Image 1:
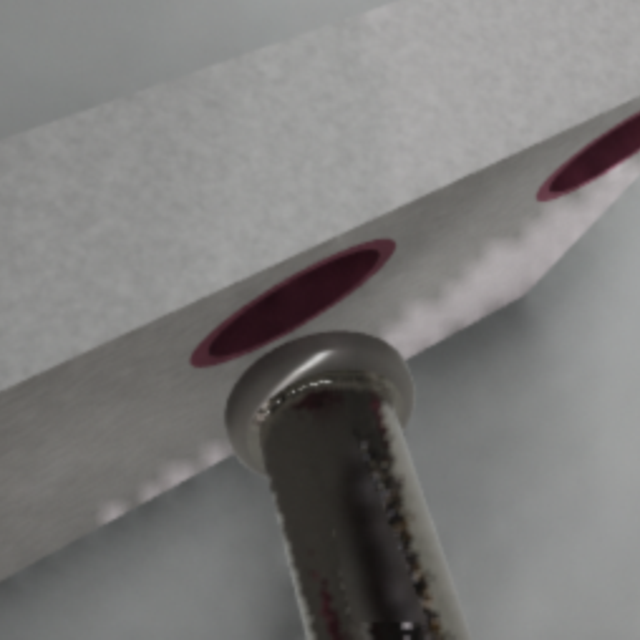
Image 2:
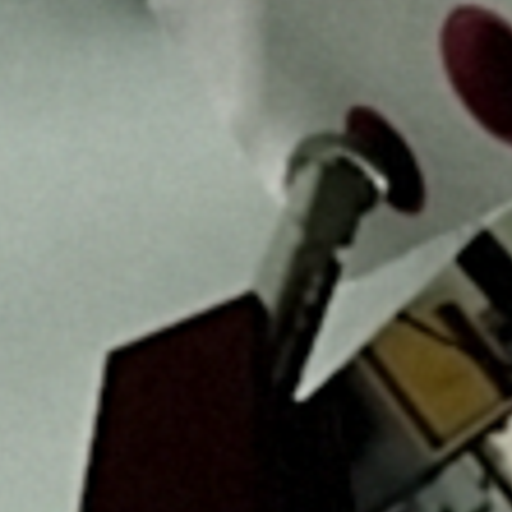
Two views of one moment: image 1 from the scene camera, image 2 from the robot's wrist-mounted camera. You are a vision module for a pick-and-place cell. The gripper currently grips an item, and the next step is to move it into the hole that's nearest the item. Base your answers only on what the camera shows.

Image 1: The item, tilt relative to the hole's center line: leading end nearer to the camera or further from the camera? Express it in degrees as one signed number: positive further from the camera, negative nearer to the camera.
35

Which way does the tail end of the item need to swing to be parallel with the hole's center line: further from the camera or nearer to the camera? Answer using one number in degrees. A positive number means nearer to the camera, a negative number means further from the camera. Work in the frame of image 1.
-35

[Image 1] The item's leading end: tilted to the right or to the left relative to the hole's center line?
Right

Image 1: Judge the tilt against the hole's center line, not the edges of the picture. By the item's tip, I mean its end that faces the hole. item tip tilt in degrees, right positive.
10

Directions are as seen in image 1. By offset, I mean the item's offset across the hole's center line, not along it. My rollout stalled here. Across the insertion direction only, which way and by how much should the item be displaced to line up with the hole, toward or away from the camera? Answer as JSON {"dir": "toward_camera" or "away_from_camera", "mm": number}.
{"dir": "toward_camera", "mm": 2}

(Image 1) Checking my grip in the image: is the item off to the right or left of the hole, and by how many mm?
Left, 3 mm

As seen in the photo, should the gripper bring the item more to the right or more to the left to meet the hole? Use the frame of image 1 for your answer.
It should bring it more to the right.
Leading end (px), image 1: (318, 394)
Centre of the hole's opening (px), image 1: (296, 303)
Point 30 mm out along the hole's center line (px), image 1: (472, 585)
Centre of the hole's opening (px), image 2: (383, 160)
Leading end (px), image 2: (340, 168)
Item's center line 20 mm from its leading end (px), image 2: (303, 259)
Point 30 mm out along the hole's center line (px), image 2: (233, 254)
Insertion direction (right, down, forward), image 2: [0.81, -0.49, 0.34]
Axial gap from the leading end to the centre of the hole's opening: 8 mm
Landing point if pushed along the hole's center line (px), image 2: (379, 144)
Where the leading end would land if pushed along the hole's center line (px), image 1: (273, 321)

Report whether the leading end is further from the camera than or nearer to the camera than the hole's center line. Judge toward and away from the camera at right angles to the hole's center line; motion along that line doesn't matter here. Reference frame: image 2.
Nearer
